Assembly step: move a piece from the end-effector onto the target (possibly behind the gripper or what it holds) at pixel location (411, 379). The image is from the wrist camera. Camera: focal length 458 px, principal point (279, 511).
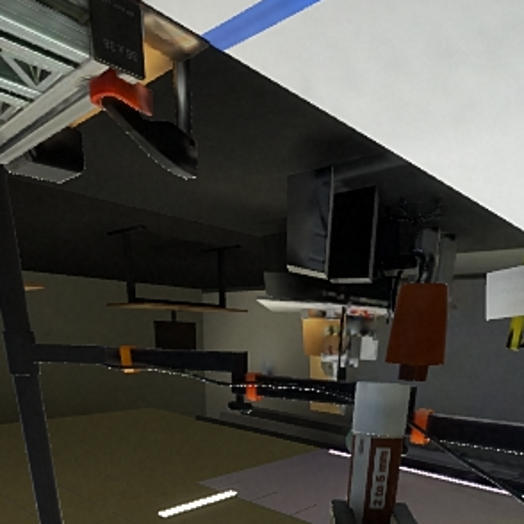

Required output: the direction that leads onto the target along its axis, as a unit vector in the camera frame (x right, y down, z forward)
[0.02, -0.93, -0.36]

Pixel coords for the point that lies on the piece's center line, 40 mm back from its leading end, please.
(370, 498)

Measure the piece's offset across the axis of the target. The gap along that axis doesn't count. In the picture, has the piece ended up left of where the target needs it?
Yes

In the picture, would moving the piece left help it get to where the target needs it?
No

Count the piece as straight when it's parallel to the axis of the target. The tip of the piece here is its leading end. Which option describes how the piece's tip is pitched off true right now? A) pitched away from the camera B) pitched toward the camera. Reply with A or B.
A

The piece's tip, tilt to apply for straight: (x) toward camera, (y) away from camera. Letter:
x

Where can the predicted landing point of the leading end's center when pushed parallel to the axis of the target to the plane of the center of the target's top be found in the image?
(383, 378)

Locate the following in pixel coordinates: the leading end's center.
(383, 382)

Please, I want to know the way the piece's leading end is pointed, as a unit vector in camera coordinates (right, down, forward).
[0.05, -0.96, -0.27]

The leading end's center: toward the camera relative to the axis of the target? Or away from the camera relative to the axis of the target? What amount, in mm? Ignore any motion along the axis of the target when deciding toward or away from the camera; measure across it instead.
Unclear from this view: probably between 19.0 mm toward and 8.0 mm away. I'd look again from closer, or from another side.

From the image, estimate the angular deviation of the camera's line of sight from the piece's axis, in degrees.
90°

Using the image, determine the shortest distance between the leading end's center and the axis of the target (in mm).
9.1 mm
